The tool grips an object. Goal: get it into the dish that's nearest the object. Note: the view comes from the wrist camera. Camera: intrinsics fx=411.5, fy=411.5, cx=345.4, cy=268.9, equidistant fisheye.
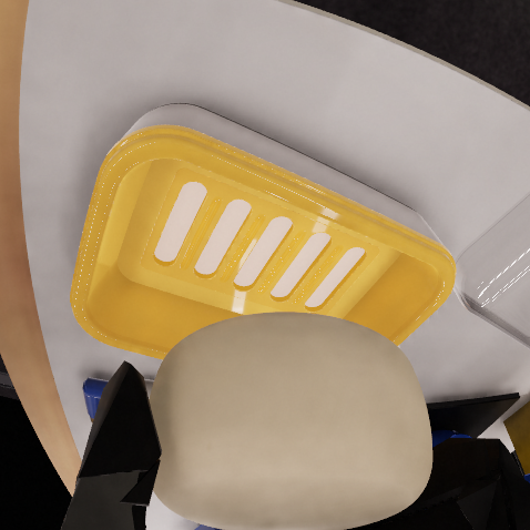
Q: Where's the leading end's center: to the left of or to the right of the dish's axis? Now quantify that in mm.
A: 3.5 mm right

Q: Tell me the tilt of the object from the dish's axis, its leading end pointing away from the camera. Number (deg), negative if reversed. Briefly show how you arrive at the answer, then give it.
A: Leading end at (286, 389)
30 mm back along its center line: (290, 500)
If it were straight, that would be at (303, 500)
The difference has a component of 0.6 px nearer to the camera
At about 1.08 px/mm, that's 0.6 / 1.08 = 0.6 mm
Its rear end leans asin(0.6 / 30) = 1° that way, so its leading end points further from the camera
Final answer: 1

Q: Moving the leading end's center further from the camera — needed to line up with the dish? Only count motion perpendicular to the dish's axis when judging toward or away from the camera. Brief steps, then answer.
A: Leading end at (286, 389), dish at (264, 307)
Gap along the axis ≈ 40.6 mm
Pushed straight in, it lands at (272, 279)
Its miss has a component of 26.6 px nearer to the camera
Scale that way ≈ 2.06 px/mm
Offset = 26.6 / 2.06 = 12.9 mm
Final answer: Yes
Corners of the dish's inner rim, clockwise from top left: (131, 140), (460, 278), (340, 391), (78, 331)
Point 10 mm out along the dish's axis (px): (267, 329)
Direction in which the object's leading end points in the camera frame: [-0.10, -0.67, 0.73]
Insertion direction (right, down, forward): [-0.20, -0.68, 0.70]
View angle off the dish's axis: 48 degrees
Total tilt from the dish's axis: 6 degrees
